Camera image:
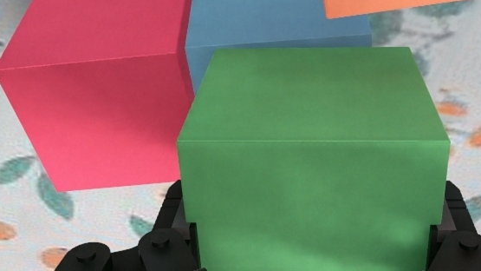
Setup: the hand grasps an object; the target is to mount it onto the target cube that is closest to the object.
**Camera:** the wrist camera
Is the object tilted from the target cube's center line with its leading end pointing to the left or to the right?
right
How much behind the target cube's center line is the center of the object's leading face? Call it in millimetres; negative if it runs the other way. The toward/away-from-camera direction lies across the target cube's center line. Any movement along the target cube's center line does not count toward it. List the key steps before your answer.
Leading end at (311, 131), target cube at (283, 111)
Gap along the axis ≈ 13.3 mm
Pushed straight on, it lands at (309, 109)
Its miss has a component of 0.0 px toward the viewer
Scale that way ≈ 1.84 px/mm
Offset = 0.0 / 1.84 = 0.0 mm
So: 0.0
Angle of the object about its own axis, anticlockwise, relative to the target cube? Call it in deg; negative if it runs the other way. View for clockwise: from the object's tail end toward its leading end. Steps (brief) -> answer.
Across its leading end, its midline runs from (222, 131) to (403, 131)
Matched to the target cube, that would run from (222, 134) to (403, 128)
So it's rolled about 2° clockwise
So: -2
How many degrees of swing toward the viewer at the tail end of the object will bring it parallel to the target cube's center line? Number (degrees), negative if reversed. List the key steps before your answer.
If it were straight, the object would be seen about 43° from end-on
It's seen about 28° from end-on
Its tail end leans 43 - 28 = 15° toward the viewer, so its leading end points away from the viewer
So: -15
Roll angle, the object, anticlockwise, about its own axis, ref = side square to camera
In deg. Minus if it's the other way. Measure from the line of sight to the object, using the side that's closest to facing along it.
0
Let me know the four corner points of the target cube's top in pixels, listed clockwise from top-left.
(183, 47), (373, 33), (367, 164), (210, 175)
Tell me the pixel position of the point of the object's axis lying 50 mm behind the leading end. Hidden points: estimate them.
(311, 206)
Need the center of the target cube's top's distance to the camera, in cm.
23.9 cm
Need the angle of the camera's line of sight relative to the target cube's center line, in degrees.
41°
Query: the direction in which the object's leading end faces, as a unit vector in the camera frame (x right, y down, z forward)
[0.05, -0.45, 0.89]
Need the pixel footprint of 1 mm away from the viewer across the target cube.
1.8
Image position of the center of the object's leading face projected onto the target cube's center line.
(285, 133)
